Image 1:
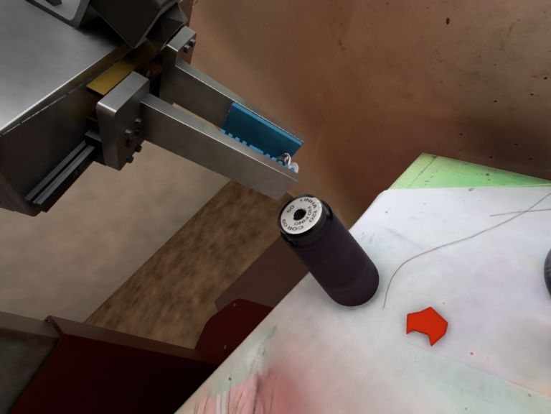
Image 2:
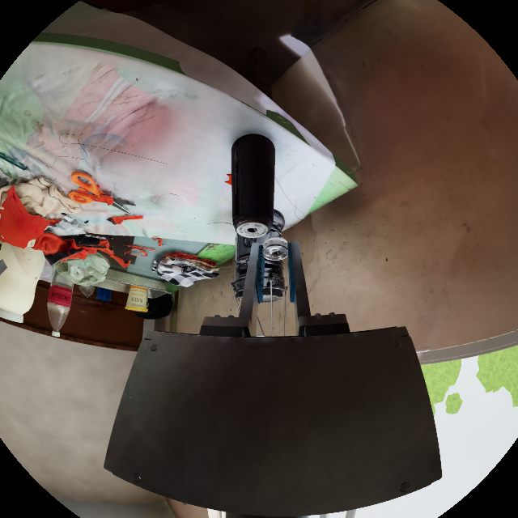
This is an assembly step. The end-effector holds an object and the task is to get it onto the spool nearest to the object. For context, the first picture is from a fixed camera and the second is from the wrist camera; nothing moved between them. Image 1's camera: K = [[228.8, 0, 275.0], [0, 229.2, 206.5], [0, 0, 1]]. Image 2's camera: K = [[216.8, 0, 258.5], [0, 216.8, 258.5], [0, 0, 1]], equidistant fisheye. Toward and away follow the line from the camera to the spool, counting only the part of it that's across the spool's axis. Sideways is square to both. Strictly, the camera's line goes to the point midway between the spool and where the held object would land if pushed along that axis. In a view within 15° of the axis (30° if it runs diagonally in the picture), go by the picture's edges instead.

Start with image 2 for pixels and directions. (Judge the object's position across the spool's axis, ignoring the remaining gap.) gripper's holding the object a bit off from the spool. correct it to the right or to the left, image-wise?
to the left
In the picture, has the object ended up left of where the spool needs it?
No
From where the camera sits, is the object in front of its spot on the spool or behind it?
in front
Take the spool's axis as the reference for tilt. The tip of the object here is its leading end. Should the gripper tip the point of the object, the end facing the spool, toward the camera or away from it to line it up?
Toward the camera
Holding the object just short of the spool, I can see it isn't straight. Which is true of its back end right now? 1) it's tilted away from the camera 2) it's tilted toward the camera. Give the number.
2
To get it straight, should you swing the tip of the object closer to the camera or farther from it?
closer
